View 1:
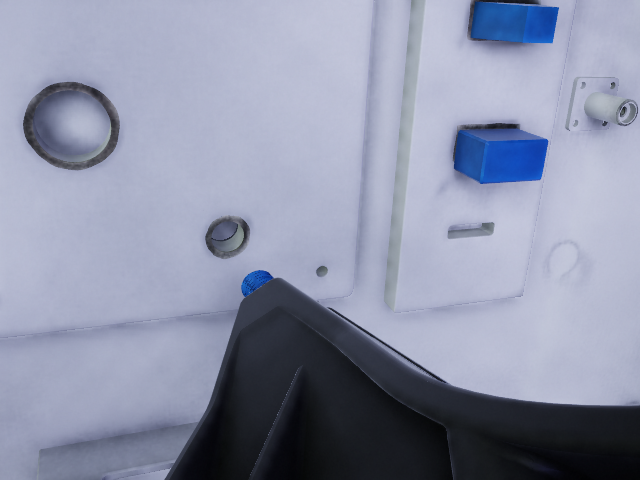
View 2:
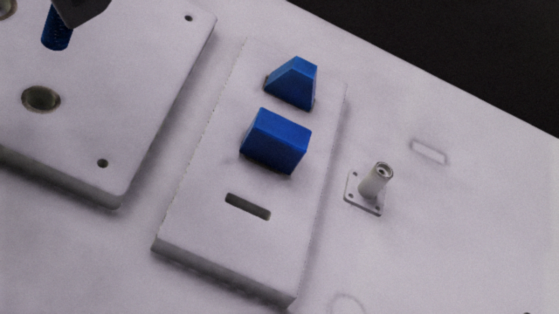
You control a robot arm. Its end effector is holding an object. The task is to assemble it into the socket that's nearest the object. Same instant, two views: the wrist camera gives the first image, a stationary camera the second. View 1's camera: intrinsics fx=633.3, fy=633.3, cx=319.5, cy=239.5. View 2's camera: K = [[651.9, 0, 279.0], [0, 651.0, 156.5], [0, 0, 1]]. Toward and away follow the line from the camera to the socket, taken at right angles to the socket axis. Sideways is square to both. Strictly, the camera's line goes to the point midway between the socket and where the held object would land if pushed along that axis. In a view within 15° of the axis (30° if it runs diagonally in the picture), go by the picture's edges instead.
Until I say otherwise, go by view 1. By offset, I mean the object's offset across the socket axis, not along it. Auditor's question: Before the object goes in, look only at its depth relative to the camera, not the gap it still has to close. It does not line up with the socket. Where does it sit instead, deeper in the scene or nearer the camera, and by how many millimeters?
Deeper in the scene, 1.7 mm
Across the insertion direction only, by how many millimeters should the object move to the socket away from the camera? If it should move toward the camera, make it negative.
-1.7 mm
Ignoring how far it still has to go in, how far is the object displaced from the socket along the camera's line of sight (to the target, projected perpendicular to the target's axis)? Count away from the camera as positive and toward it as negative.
+1.7 mm
